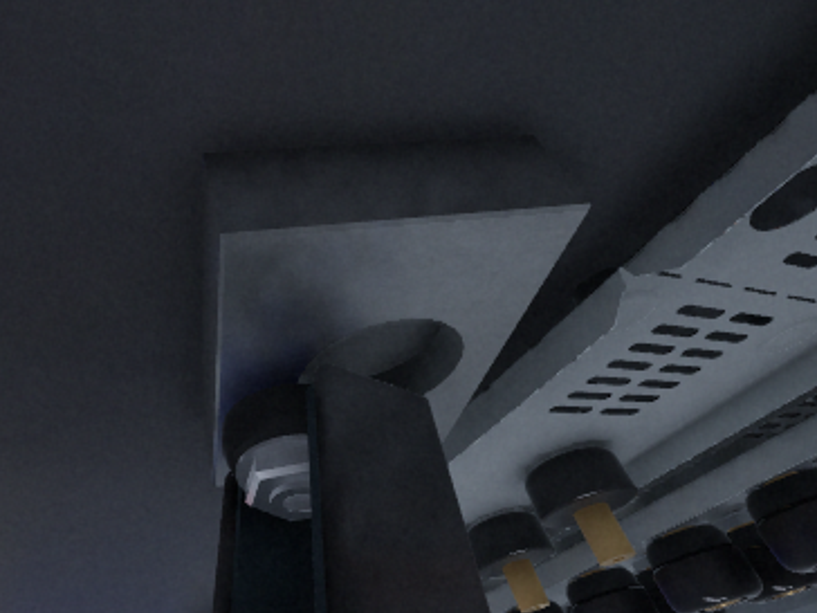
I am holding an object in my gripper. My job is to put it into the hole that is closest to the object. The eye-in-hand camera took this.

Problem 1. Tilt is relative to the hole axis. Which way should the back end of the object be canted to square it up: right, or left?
It should be canted right.
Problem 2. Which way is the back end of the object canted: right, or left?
It's canted left.
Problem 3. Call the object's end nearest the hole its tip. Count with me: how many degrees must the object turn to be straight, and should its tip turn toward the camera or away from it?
8 degrees, toward the camera.
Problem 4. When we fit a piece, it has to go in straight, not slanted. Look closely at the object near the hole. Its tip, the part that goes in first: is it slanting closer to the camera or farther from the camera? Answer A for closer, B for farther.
B
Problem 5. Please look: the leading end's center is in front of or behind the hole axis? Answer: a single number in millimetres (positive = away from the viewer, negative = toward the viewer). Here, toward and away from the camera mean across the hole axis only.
4.3
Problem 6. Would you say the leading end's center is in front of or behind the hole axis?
behind
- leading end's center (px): (297, 429)
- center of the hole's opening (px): (380, 372)
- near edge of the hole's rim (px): (371, 325)
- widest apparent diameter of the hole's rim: 173 px
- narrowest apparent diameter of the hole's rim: 85 px
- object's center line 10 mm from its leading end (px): (300, 477)
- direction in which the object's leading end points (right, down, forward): [-0.01, -0.67, 0.74]
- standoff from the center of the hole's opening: 4.3 mm
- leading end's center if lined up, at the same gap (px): (387, 391)
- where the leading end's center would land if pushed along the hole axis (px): (292, 410)
